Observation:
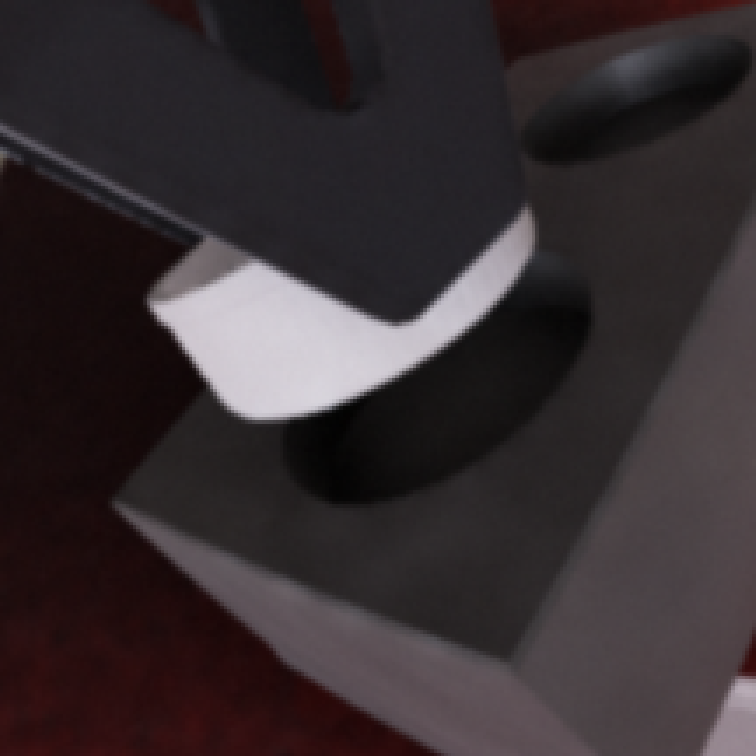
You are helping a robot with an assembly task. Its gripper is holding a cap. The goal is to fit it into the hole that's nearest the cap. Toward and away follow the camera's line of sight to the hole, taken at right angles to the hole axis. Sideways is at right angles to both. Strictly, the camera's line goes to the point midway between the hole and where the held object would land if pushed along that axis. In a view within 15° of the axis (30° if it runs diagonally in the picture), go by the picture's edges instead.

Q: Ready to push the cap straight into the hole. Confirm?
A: No. Tilt the cap's back end 4 degrees left and 8 degrees towards the camera, pivoting on its leading end. Shift the cap 1.1 mm right and 1.2 mm towards the camera. Then push it straight in.

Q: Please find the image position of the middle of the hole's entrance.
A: x=427, y=362

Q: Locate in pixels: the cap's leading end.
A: x=382, y=317

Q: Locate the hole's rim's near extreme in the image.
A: x=492, y=450

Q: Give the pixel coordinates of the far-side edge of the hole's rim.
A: x=384, y=301

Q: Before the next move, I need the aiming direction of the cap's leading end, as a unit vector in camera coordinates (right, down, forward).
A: [0.43, 0.81, 0.39]

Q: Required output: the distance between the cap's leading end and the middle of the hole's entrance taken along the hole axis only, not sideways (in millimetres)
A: 6.2 mm

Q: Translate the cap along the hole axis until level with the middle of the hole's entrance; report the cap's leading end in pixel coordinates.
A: x=415, y=363

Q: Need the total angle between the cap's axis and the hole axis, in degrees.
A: 9 degrees
